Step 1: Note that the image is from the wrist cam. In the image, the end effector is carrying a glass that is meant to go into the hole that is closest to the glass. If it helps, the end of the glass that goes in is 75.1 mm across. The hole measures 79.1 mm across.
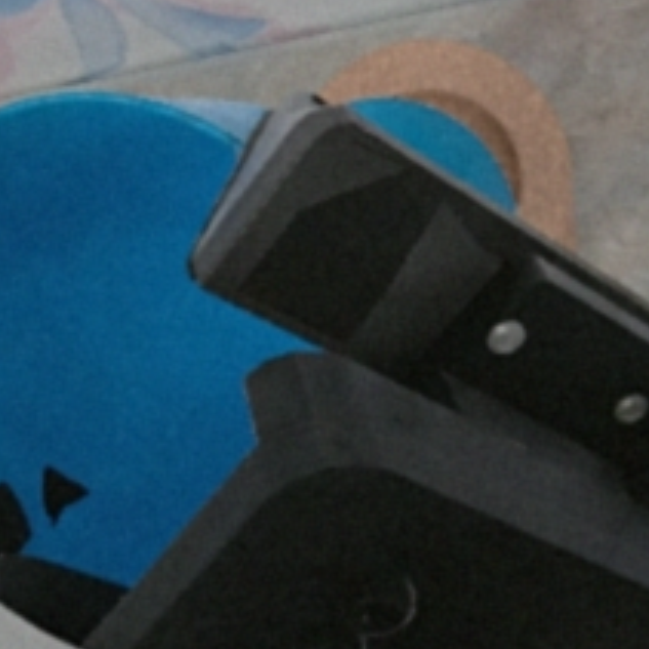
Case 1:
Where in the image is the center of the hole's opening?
[427, 183]
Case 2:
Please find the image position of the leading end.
[384, 232]
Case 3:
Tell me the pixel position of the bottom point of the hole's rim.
[427, 276]
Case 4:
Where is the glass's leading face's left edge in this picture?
[259, 229]
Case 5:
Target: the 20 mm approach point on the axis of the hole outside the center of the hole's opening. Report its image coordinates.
[422, 184]
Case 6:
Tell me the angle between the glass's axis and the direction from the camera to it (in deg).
16
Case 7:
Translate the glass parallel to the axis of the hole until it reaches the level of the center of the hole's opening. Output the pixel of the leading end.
[441, 205]
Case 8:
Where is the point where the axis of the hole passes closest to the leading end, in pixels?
[363, 198]
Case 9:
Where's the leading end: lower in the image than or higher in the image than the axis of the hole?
lower
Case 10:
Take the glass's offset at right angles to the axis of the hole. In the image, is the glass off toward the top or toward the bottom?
Bottom
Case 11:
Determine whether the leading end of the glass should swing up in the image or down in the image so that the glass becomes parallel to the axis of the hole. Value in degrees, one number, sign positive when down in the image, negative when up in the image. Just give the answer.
3
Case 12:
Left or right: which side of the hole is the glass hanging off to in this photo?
right
